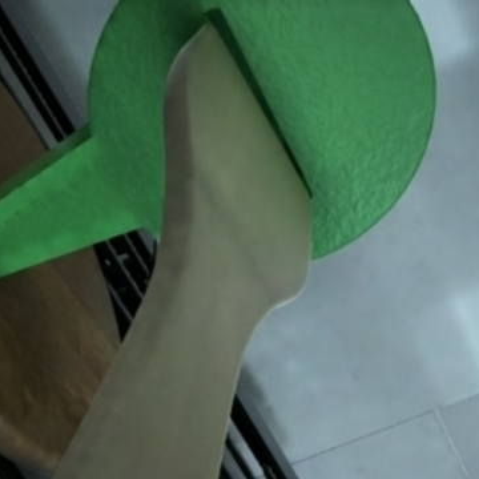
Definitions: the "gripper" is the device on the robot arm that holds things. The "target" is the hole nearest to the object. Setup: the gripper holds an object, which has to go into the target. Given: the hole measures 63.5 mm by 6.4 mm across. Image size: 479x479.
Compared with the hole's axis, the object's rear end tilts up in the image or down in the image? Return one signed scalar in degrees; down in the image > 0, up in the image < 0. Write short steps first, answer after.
Leading end at (259, 113)
50 mm back along its center line: (242, 167)
If it were straight, that would be at (263, 163)
The difference has a component of 4.1 px down in the image
At about 4.02 px/mm, that's 4.1 / 4.02 = 1.0 mm
Its rear end leans asin(1.0 / 50) = 1° that way, so its leading end points up in the image
Answer: 1

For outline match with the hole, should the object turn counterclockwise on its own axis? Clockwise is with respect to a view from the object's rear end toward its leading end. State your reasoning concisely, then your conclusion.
Across its leading end, its midline runs from (211, 29) to (304, 193)
Matched to the hole, that would run from (216, 26) to (300, 195)
So it's rolled about 3° counterclockwise
Answer: no

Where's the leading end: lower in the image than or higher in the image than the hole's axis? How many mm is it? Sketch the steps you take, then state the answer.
Leading end at (259, 113), hole at (258, 110)
Gap along the axis ≈ 3.5 mm
Pushed straight in, it lands at (259, 110)
Its miss has a component of 0.8 px down in the image
Scale that way ≈ 3.43 px/mm
Offset = 0.8 / 3.43 = 0.2 mm
Answer: lower, 0.2 mm

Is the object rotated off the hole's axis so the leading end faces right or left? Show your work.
Leading end at (259, 113)
50 mm back along its center line: (242, 167)
If it were straight, that would be at (263, 163)
The difference has a component of 20.7 px left
At about 4.16 px/mm, that's 20.7 / 4.16 = 5.0 mm
Its rear end leans asin(5.0 / 50) = 6° that way, so its leading end points right
Answer: right

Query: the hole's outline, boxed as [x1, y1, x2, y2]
[198, 4, 315, 207]

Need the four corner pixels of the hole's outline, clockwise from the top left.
(198, 15), (218, 4), (315, 198), (295, 207)

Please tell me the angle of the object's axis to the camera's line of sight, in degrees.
15°

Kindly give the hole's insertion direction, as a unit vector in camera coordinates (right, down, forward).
[0.09, -0.43, 0.90]

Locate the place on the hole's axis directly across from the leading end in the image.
(258, 113)
